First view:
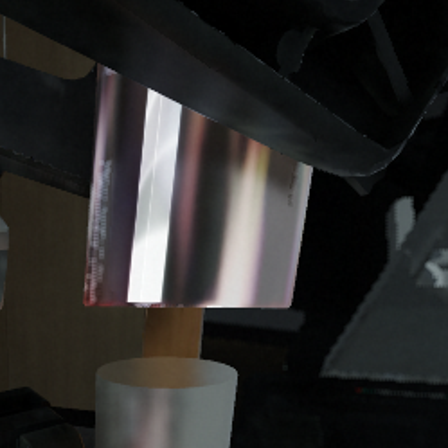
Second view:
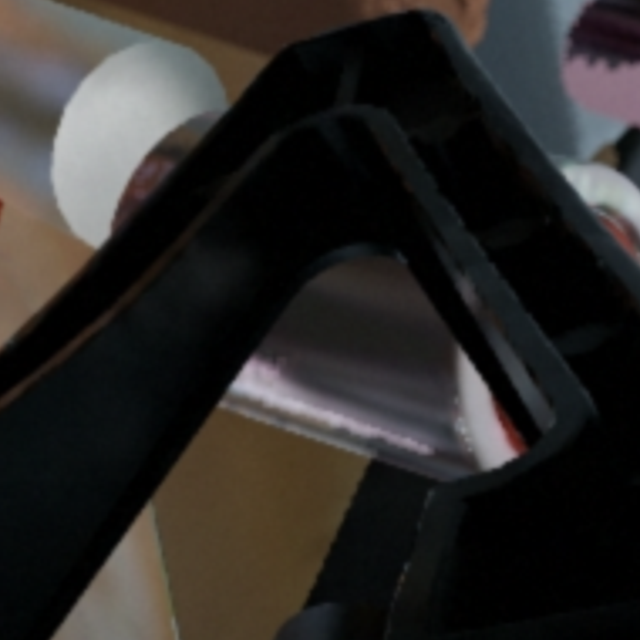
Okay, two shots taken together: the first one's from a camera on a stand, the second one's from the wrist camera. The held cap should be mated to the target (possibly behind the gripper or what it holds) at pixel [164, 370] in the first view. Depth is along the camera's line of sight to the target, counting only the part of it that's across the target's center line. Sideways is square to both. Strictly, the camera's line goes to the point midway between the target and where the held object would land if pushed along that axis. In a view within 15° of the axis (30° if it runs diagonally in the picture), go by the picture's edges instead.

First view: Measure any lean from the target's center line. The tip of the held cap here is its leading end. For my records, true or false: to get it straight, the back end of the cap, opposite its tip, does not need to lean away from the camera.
True

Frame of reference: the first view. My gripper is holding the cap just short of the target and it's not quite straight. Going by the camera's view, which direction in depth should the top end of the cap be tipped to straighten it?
Toward the camera

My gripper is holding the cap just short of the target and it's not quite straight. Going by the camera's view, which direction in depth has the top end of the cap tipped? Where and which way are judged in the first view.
Away from the camera

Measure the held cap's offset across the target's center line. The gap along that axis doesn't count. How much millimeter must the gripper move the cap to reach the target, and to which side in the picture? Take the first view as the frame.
1.5 mm to the left

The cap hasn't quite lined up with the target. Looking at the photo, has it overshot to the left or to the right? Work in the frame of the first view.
It has overshot to the right.

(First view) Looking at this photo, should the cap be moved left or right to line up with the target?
It should be moved left.

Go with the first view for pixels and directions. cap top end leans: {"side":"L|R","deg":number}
{"side":"R","deg":2}

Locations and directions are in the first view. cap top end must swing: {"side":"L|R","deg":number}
{"side":"L","deg":2}

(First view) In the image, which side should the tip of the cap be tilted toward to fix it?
Right

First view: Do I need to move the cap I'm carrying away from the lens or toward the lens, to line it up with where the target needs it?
I need to move it away from the lens.

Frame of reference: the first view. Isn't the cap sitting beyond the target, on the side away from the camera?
No
